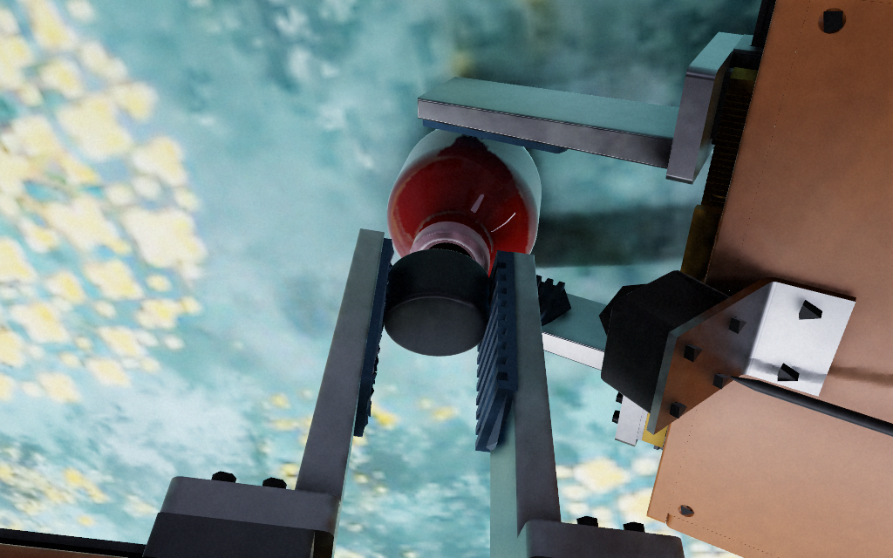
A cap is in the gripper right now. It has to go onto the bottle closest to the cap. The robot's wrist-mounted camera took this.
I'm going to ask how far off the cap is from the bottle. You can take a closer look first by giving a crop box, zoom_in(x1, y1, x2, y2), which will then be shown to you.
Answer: zoom_in(310, 150, 530, 370)
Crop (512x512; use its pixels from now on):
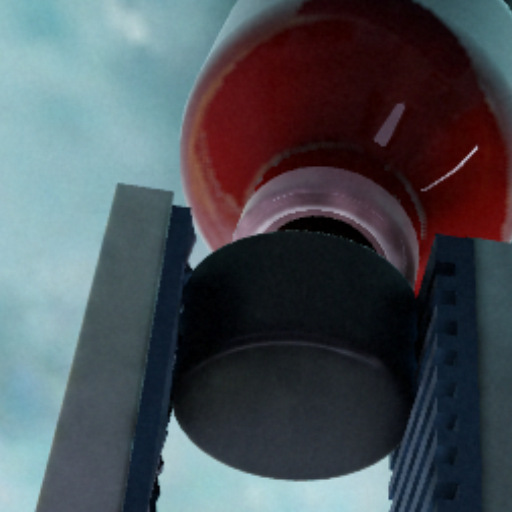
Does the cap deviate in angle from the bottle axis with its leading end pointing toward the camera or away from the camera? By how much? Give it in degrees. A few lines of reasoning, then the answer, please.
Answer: Leading end at (299, 312)
10 mm back along its center line: (294, 384)
If it were straight, that would be at (283, 364)
The difference has a component of 18.4 px away from the camera
At about 7.78 px/mm, that's 18.4 / 7.78 = 2.4 mm
Its tail end leans asin(2.4 / 10) = 14° that way, so its leading end points toward the camera
So: toward, 14°
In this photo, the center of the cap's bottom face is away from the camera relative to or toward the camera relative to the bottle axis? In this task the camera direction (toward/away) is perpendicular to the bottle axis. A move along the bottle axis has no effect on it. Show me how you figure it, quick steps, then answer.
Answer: Leading end at (299, 312), bottle at (321, 274)
Gap along the axis ≈ 12.2 mm
Pushed straight on, it lands at (317, 254)
Its miss has a component of 17.4 px toward the camera
Scale that way ≈ 7.36 px/mm
Offset = 17.4 / 7.36 = 2.4 mm
So: toward
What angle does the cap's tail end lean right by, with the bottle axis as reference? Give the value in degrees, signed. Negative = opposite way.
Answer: 10
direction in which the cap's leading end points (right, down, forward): [0.05, -0.75, 0.66]
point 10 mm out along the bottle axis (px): (307, 321)
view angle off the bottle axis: 33°
